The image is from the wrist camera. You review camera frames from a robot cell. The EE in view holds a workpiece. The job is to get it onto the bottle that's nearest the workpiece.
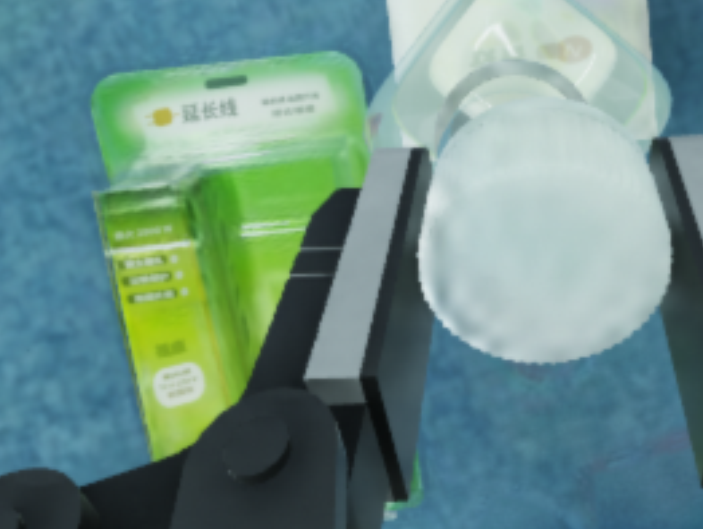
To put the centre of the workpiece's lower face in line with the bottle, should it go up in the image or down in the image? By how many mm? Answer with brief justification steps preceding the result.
Leading end at (541, 194), bottle at (515, 140)
Gap along the axis ≈ 35.1 mm
Pushed straight on, it lands at (539, 137)
Its miss has a component of 3.2 px up in the image
Scale that way ≈ 4.95 px/mm
Offset = 3.2 / 4.95 = 0.6 mm
Final answer: Down, 0.6 mm

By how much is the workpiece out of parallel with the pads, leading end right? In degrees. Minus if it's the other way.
0

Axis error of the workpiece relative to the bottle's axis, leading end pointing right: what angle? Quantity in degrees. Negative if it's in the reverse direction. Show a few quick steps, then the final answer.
Leading end at (541, 194)
10 mm back along its center line: (544, 236)
If it were straight, that would be at (542, 218)
The difference has a component of 1.3 px right
At about 7.55 px/mm, that's 1.3 / 7.55 = 0.2 mm
Its back end leans asin(0.2 / 10) = 1° that way, so its leading end points left
Final answer: -1

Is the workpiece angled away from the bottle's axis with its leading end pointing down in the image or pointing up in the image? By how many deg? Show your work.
Leading end at (541, 194)
10 mm back along its center line: (544, 236)
If it were straight, that would be at (542, 218)
The difference has a component of 19.4 px down in the image
At about 7.19 px/mm, that's 19.4 / 7.19 = 2.7 mm
Its back end leans asin(2.7 / 10) = 16° that way, so its leading end points up in the image
Final answer: Up, 16 degrees
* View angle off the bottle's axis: 14 degrees
